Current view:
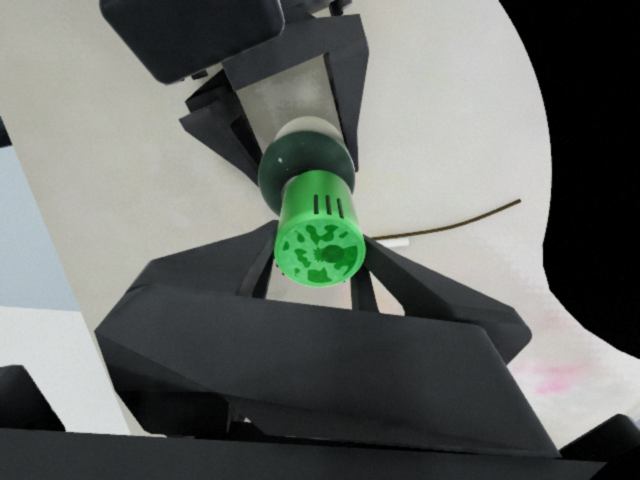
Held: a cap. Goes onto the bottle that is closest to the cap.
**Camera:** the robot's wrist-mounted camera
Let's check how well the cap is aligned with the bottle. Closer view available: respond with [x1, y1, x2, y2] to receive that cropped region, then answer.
[260, 150, 390, 280]
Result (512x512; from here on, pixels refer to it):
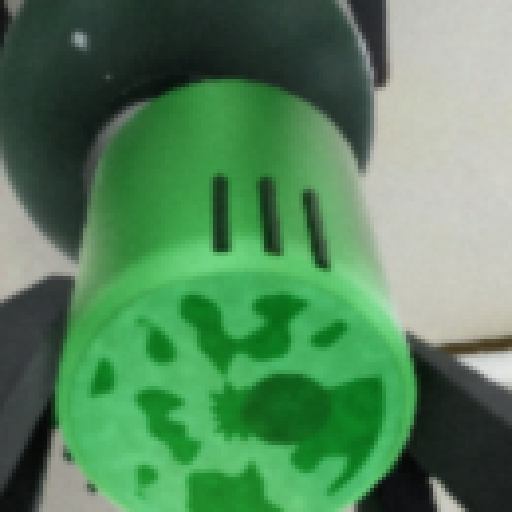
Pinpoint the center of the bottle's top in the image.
(177, 189)
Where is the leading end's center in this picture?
(227, 209)
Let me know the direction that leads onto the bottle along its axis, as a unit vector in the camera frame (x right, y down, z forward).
[-0.01, -0.50, 0.87]
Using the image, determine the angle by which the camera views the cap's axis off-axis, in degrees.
27°
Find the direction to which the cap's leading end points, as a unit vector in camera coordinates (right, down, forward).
[-0.03, -0.57, 0.82]
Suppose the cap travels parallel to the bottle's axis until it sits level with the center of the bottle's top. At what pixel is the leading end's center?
(227, 201)
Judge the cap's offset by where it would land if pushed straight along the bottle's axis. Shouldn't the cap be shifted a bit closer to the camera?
Yes
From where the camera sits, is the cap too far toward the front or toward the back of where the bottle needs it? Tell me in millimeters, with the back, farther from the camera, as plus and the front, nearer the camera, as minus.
+1.3 mm
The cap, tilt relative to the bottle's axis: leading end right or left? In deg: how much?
left, 1°
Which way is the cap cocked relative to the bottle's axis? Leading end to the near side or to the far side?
near side
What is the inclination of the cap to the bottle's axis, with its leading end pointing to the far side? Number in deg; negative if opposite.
-5
